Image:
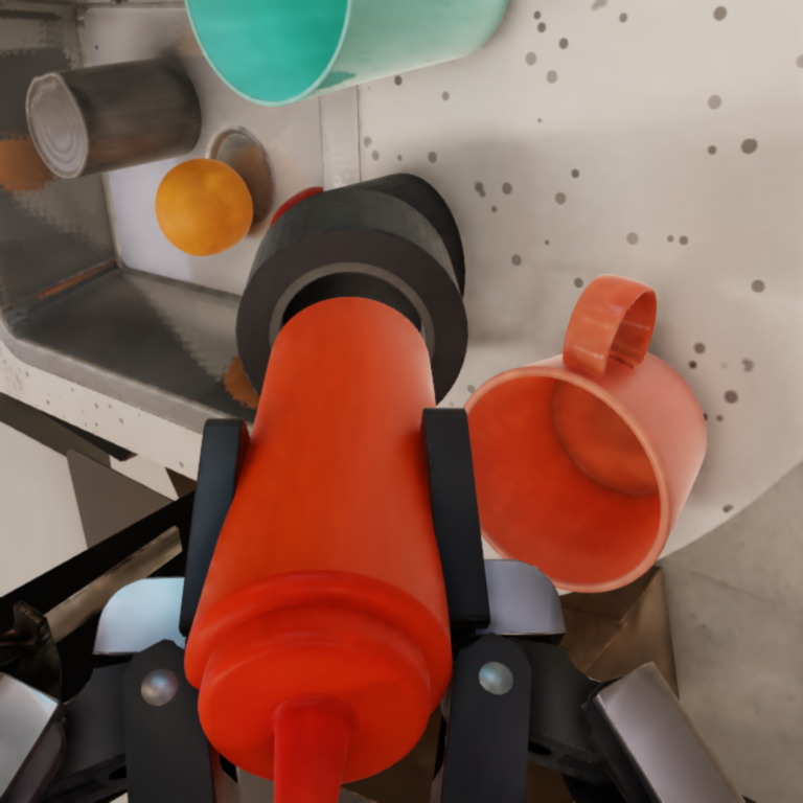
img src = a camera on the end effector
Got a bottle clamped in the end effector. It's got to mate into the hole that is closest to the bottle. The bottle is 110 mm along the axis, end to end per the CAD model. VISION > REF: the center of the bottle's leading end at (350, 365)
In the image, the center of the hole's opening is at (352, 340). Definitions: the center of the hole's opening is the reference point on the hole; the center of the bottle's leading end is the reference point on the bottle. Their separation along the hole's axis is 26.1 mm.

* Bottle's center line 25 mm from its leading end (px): (353, 429)
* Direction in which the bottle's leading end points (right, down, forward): [-0.07, -0.53, 0.84]
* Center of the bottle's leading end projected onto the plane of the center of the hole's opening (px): (351, 318)
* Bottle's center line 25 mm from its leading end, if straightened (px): (349, 422)
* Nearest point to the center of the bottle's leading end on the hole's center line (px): (352, 389)

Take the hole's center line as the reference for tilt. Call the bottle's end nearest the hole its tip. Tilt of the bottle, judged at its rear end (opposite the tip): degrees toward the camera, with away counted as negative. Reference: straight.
-3.7°

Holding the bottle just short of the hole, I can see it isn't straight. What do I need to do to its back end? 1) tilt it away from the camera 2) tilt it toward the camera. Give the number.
2

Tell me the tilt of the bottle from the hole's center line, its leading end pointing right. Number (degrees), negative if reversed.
-1.7

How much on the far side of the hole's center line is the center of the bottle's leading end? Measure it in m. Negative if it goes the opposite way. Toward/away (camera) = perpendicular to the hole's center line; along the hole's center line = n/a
-0.0059

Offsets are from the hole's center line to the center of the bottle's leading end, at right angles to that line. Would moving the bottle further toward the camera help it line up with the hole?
No
